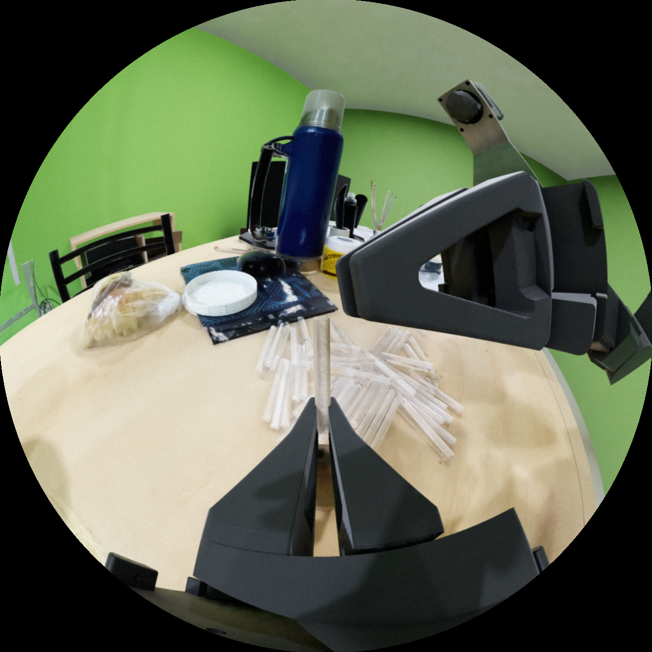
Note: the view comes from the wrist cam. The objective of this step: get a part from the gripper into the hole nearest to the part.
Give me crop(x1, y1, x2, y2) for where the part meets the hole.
crop(270, 370, 390, 490)
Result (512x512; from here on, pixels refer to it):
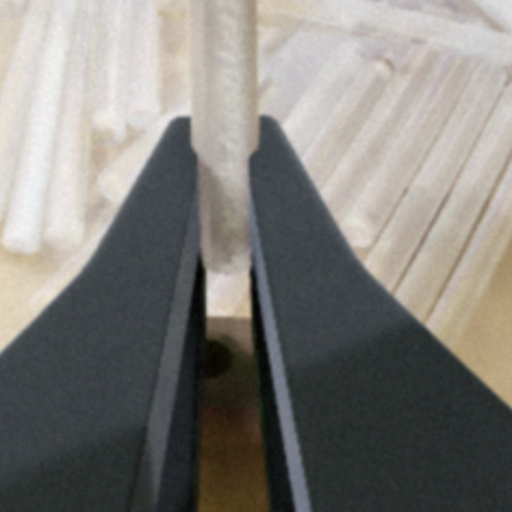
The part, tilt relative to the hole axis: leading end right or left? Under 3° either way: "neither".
neither
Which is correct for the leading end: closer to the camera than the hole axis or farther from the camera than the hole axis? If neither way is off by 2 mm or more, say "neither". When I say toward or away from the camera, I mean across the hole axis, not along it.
neither
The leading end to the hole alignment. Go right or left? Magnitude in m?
Left, 0.0032 m
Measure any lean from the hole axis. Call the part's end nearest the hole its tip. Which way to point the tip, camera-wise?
Toward the camera.
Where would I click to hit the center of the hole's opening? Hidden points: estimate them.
(201, 358)
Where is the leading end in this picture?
(228, 258)
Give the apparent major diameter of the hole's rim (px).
64 px
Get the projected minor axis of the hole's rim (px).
41 px
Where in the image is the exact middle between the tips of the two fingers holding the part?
(224, 153)
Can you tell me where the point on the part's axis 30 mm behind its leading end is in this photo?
(222, 17)
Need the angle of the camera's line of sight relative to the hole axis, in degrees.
48°
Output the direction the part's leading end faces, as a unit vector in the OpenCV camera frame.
[0.02, 0.97, 0.23]
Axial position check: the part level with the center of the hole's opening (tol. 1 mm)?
No
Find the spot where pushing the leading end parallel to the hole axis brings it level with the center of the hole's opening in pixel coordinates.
(228, 356)
